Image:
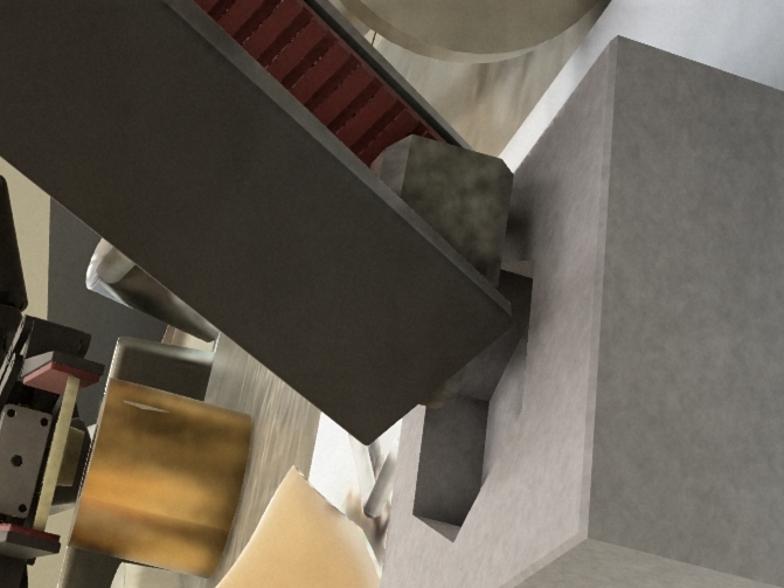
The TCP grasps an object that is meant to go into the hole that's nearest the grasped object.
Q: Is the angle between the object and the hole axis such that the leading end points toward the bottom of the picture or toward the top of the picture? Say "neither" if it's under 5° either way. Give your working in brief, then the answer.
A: Leading end at (471, 290)
10 mm back along its center line: (394, 270)
If it were straight, that would be at (396, 268)
The difference has a component of 1.8 px toward the bottom of the picture
At about 8.15 px/mm, that's 1.8 / 8.15 = 0.2 mm
Its rear end leans asin(0.2 / 10) = 1° that way, so its leading end points toward the top of the picture
So: neither

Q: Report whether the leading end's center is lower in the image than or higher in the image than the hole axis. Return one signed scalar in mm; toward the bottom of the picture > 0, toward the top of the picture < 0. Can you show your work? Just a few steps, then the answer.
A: Leading end at (471, 290), hole at (469, 396)
Gap along the axis ≈ 3.1 mm
Pushed straight in, it lands at (494, 297)
Its miss has a component of 101.9 px toward the top of the picture
Scale that way ≈ 8.02 px/mm
Offset = 101.9 / 8.02 = 12.7 mm
So: -12.7

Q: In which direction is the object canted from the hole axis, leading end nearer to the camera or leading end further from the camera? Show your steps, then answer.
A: Leading end at (471, 290)
10 mm back along its center line: (394, 270)
If it were straight, that would be at (396, 268)
The difference has a component of 1.8 px further from the camera
At about 1.76 px/mm, that's 1.8 / 1.76 = 1.0 mm
Its rear end leans asin(1.0 / 10) = 6° that way, so its leading end points nearer to the camera
So: Nearer

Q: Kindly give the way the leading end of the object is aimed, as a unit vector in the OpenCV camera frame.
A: [0.97, 0.24, 0.09]

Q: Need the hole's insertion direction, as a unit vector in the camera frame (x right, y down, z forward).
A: [0.95, 0.25, 0.19]

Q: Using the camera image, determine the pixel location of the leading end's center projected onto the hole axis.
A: (446, 389)
